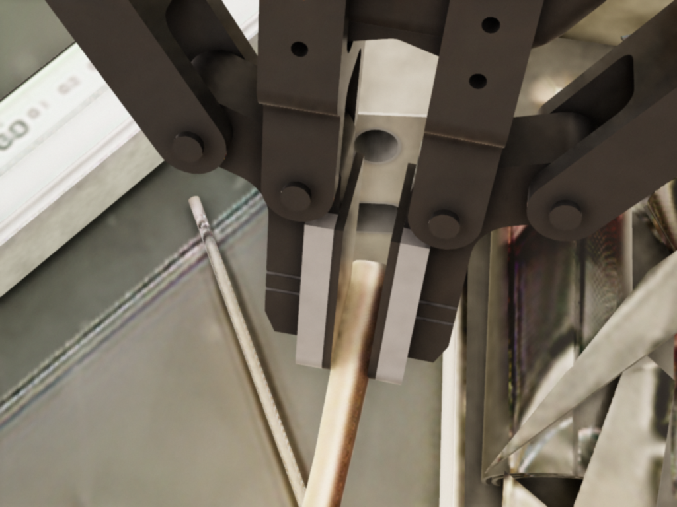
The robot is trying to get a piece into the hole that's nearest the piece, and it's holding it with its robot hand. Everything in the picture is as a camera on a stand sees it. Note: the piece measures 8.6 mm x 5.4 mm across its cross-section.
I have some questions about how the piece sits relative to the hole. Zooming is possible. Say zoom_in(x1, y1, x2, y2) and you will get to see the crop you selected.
zoom_in(210, 110, 520, 420)
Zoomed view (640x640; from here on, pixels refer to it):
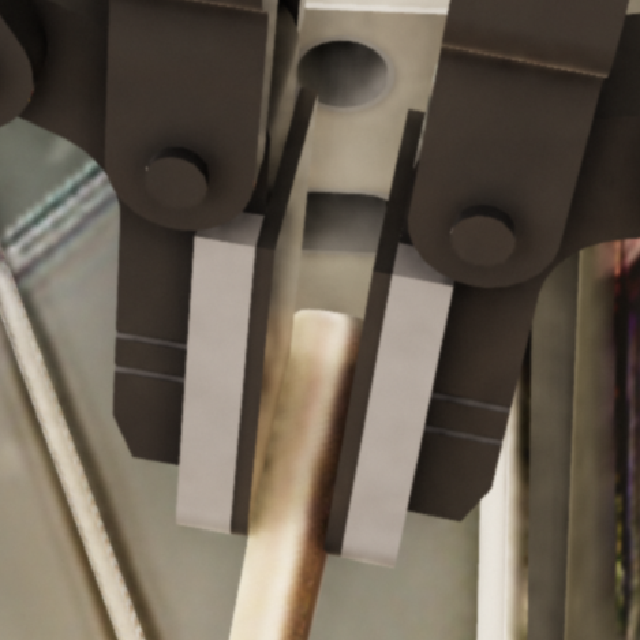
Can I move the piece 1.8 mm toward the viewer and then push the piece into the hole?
No. That move goes the wrong way. Tilt the piece's back end 7° to the right, pivoting on its leading end. Shift the piece 1.8 mm away from the viewer. Then slide it straight in.
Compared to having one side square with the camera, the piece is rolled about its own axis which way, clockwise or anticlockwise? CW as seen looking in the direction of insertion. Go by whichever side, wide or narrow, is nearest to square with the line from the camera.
anticlockwise
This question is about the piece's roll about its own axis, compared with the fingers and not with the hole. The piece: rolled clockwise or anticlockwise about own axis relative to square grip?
anticlockwise
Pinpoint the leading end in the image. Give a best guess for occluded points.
(333, 326)
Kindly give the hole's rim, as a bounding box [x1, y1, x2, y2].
[278, 192, 395, 253]
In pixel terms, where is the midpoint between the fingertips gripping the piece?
(309, 424)
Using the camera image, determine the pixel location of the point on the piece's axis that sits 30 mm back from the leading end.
(278, 571)
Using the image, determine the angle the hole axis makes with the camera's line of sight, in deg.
47°
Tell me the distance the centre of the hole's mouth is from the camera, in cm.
24.1 cm
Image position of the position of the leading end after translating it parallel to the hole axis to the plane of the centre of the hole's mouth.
(339, 210)
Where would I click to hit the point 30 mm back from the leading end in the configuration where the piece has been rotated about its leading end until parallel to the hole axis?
(320, 579)
